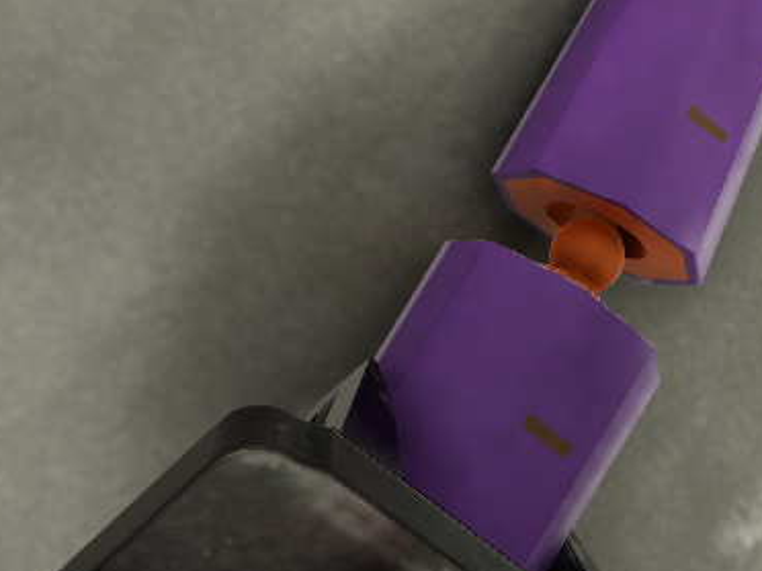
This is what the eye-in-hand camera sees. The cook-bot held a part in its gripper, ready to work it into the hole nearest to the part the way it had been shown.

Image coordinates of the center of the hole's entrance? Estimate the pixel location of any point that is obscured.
(595, 230)
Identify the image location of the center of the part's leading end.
(605, 224)
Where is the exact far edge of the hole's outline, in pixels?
(589, 242)
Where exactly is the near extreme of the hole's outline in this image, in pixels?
(602, 216)
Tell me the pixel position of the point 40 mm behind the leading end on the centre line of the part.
(460, 464)
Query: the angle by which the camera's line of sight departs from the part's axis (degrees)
71°
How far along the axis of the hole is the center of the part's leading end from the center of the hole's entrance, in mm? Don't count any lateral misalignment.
1 mm
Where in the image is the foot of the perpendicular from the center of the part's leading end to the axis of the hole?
(594, 233)
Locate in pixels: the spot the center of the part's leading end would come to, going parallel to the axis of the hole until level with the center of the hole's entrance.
(607, 221)
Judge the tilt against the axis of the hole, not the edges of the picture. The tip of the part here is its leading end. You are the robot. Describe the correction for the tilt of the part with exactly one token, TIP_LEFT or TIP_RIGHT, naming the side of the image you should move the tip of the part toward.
TIP_LEFT
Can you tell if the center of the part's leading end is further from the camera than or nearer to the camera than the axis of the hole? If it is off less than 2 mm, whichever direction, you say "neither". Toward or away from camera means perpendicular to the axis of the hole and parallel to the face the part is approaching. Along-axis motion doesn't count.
Nearer
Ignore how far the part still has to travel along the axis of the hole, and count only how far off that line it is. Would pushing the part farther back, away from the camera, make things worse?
No
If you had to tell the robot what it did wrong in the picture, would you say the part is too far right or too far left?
I'd say it's too far right.
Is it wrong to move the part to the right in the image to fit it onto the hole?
Yes
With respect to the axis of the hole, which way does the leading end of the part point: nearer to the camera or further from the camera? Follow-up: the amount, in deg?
Further, 3°
